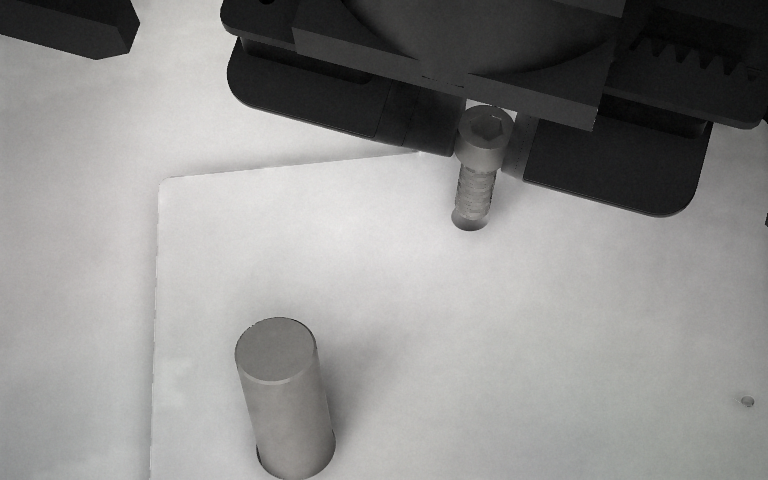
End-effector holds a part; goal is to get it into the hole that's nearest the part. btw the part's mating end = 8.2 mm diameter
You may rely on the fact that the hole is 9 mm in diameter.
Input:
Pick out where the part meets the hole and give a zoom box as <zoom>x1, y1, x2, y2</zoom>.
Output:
<zoom>390, 100, 580, 290</zoom>
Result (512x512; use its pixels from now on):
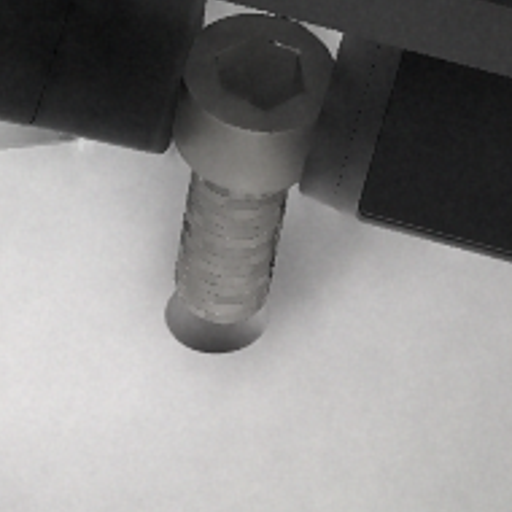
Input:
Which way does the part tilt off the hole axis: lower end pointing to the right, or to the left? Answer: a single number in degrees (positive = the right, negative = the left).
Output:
-8
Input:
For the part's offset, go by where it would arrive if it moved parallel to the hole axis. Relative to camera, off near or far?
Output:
Near
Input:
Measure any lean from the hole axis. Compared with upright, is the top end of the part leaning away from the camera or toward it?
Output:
toward
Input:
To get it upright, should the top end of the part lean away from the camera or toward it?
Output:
away
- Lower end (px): (221, 285)
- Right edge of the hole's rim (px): (269, 309)
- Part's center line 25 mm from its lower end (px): (255, 96)
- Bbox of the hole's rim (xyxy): [166, 273, 268, 351]
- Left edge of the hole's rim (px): (166, 314)
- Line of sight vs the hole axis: 40 degrees
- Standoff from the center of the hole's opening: 8.1 mm
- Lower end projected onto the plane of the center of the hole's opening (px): (223, 345)
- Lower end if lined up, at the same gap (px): (214, 251)
